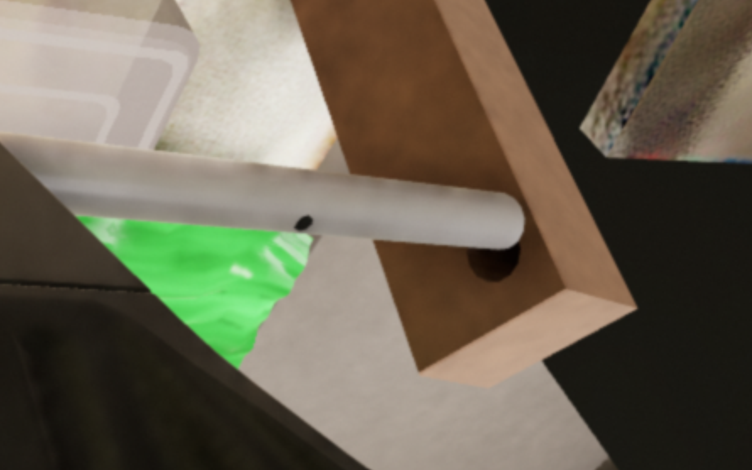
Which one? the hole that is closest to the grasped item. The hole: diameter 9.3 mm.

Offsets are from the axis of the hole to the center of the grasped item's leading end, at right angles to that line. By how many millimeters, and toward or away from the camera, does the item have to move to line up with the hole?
6 mm away from the camera.
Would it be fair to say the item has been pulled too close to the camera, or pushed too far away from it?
pulled
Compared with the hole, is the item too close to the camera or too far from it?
Too close
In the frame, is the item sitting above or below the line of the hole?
Above
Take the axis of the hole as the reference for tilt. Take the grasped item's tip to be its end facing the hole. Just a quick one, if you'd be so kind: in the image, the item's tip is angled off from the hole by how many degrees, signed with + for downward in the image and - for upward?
-7°
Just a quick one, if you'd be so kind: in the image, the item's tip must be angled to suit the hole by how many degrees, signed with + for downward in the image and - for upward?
+7°
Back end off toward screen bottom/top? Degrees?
Toward screen bottom, 7°
